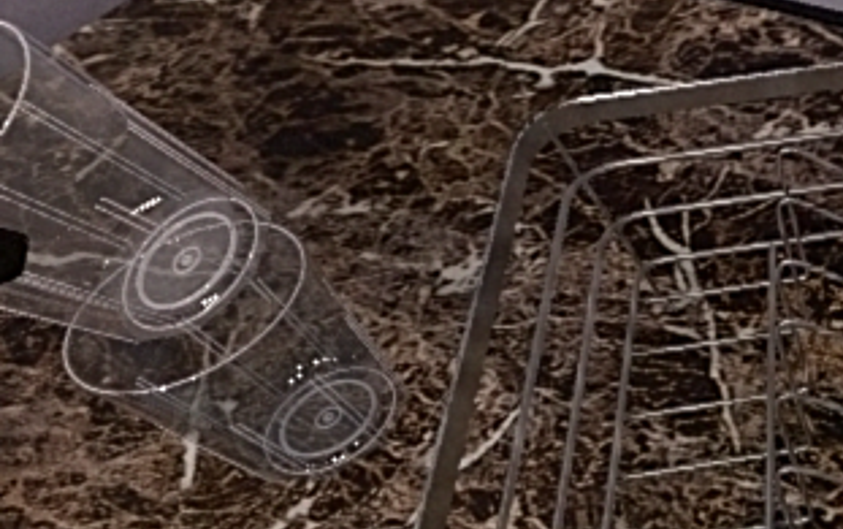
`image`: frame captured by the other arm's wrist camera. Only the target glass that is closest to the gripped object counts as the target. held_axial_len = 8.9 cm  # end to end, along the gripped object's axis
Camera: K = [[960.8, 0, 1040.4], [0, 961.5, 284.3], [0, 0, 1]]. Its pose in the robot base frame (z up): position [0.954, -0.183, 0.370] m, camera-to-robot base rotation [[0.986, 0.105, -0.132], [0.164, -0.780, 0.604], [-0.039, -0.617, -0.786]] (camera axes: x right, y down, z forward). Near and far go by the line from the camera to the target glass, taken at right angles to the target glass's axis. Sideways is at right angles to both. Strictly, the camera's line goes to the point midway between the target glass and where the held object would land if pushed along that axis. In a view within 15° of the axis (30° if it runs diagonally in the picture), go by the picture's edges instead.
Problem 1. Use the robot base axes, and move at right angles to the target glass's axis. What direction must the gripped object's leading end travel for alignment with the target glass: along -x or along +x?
-x
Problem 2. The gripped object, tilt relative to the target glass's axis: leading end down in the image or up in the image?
Up
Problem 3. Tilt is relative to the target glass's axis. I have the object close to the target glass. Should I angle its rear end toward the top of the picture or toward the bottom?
Top
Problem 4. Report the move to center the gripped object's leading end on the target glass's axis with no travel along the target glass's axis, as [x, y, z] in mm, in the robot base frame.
[-5.2, -9.6, 0.0]
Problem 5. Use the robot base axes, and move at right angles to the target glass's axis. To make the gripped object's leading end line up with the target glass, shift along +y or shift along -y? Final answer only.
-y
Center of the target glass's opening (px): (187, 301)
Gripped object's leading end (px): (191, 262)
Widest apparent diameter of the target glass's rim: 255 px
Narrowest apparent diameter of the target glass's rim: 130 px
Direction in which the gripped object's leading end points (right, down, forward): [0.19, 0.42, 0.89]
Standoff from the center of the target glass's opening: 1.33 cm
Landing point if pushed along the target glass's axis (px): (216, 283)
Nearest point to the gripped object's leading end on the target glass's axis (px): (161, 280)
